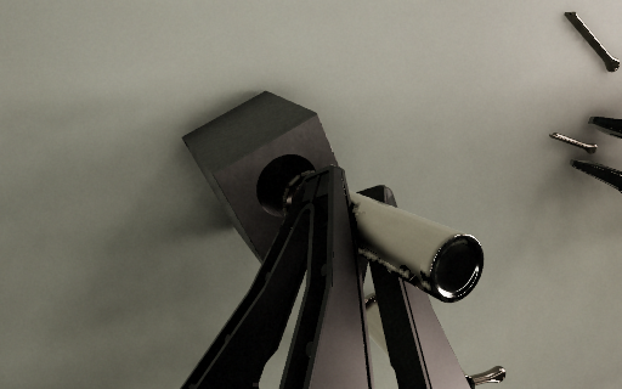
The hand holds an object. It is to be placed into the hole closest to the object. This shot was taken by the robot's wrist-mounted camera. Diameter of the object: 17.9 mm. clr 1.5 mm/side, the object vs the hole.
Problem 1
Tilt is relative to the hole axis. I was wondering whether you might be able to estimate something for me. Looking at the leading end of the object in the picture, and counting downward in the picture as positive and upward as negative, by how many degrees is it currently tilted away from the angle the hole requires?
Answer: +7°
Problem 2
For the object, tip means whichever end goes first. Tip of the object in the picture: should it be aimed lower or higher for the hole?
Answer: higher
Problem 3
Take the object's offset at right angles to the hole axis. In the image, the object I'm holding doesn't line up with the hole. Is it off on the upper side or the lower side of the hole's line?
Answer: lower
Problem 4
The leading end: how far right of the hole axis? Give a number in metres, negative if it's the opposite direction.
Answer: 0.003
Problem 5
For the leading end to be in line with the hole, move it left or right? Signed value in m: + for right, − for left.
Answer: -0.003
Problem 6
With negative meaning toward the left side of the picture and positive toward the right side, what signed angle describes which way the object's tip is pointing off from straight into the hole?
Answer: -3°
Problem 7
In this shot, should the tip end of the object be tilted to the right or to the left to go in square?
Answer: It should be tilted to the right.
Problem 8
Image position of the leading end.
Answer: (307, 199)
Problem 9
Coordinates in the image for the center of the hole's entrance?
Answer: (287, 186)
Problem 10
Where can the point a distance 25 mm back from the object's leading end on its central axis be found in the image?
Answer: (351, 219)
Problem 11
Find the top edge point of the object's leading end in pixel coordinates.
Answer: (305, 170)
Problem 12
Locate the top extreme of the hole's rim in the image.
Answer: (287, 154)
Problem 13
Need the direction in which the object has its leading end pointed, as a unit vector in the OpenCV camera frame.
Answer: [-0.46, -0.20, 0.86]
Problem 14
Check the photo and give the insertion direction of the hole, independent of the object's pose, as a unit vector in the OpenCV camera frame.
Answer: [-0.42, -0.33, 0.85]
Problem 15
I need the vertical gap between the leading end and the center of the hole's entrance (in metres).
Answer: 0.008
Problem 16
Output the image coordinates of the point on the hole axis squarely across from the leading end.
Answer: (298, 194)
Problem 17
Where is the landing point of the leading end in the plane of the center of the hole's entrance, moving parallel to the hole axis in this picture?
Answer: (297, 190)
